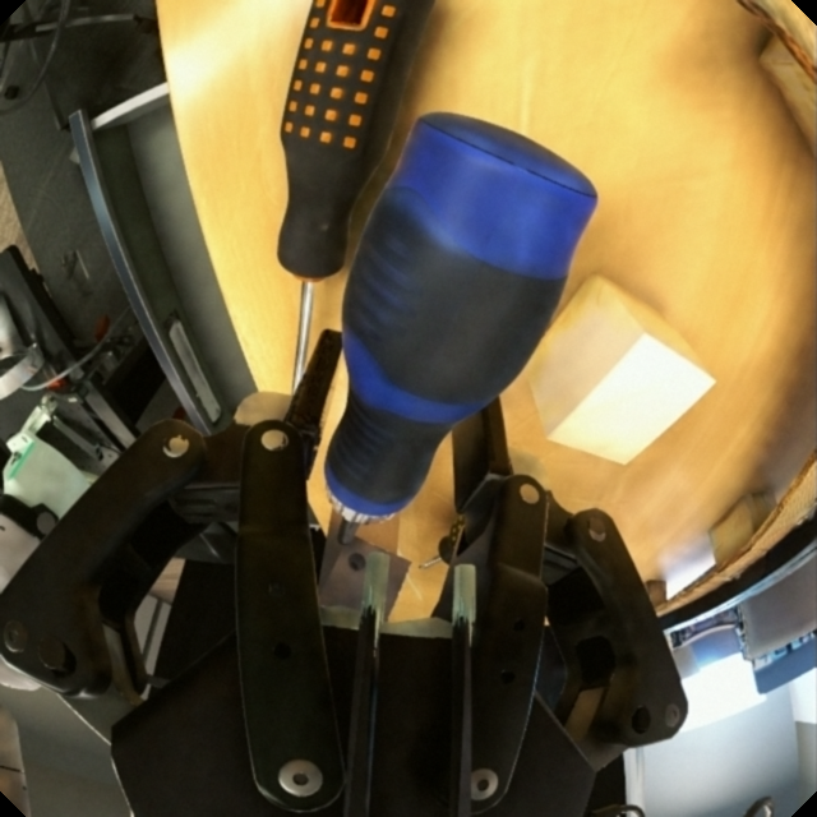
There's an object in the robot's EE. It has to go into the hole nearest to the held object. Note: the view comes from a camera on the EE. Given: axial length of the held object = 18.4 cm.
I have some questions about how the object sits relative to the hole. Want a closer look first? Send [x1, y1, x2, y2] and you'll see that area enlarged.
[270, 470, 400, 600]
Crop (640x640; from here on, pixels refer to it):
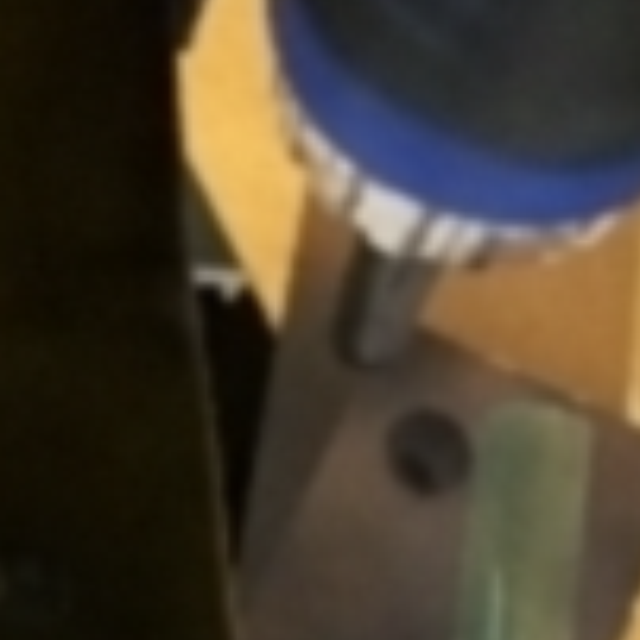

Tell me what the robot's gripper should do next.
Tilt the object's tail end 3° to the left and 7° toward the bottom of the picture, pivoting on its leading end. Move the object 7.2 mm to the right and 11.7 mm toward the bottom of the picture. Then guide it straight in.

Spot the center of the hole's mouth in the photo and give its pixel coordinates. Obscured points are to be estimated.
[428, 452]

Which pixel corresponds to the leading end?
[364, 337]

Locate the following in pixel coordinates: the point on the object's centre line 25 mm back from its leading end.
[401, 254]

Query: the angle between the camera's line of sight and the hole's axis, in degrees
10

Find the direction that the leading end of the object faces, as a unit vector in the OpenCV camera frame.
[-0.28, 0.60, 0.75]

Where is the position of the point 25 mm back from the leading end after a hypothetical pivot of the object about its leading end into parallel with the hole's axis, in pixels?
[387, 284]

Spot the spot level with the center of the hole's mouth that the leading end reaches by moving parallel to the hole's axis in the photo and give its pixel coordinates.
[364, 338]

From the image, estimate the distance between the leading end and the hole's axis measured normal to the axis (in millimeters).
13.7
